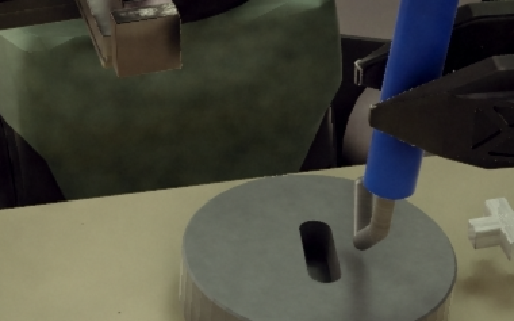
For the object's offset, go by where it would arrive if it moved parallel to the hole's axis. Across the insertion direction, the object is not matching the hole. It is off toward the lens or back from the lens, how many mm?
Toward the lens, 1.0 mm.

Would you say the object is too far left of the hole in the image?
No

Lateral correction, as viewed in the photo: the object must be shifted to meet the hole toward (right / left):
Left

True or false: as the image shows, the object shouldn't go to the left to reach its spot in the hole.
False

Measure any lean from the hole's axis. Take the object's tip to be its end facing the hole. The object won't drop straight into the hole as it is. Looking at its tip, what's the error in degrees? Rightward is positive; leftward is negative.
-4°

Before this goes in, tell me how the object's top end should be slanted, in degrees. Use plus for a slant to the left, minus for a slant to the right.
+4°
